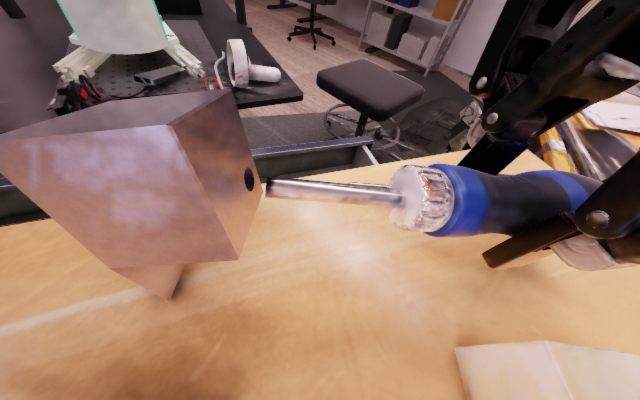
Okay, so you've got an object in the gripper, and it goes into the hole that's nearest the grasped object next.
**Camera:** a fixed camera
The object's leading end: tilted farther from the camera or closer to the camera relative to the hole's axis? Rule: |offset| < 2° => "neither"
Closer
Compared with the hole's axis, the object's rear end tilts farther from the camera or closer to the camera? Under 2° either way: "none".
Farther
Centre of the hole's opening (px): (249, 179)
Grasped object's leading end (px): (265, 187)
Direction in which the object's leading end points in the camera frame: [-0.97, -0.07, -0.24]
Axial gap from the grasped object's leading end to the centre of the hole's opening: 6 mm
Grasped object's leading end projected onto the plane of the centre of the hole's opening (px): (250, 188)
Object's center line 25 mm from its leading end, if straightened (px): (334, 181)
